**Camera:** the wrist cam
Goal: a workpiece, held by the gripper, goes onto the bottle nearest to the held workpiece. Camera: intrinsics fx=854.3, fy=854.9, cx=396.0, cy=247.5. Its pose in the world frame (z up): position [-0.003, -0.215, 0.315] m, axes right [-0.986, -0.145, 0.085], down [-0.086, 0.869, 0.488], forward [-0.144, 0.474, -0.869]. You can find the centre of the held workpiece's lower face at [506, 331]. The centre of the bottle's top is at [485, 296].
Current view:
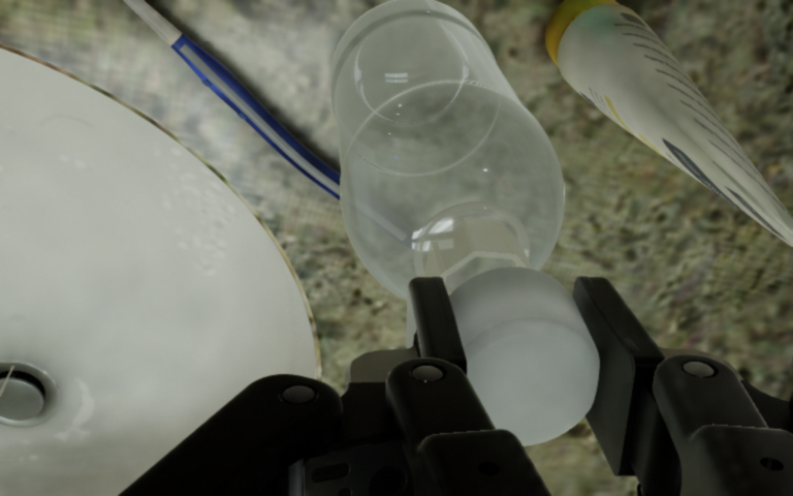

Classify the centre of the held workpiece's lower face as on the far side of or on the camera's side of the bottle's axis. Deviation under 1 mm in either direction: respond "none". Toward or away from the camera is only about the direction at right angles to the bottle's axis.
camera's side

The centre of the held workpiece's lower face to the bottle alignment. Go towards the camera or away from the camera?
away

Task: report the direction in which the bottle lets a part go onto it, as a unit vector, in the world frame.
[0.00, 0.00, -1.00]

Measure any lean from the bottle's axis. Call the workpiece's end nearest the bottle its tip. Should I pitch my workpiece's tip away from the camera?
No.

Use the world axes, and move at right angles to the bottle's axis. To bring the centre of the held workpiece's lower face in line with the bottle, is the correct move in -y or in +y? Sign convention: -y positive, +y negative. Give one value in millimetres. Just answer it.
-4.8

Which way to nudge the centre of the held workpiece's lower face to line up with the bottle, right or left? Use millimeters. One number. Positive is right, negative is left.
-1.7

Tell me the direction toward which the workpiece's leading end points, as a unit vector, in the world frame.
[-0.03, 0.06, -1.00]

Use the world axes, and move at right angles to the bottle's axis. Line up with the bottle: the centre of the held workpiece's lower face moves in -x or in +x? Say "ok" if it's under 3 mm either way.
ok
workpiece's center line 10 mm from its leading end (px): [516, 359]
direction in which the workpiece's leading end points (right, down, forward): [-0.06, -0.43, 0.90]
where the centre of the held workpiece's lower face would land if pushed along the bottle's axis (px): [487, 277]
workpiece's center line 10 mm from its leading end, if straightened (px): [517, 362]
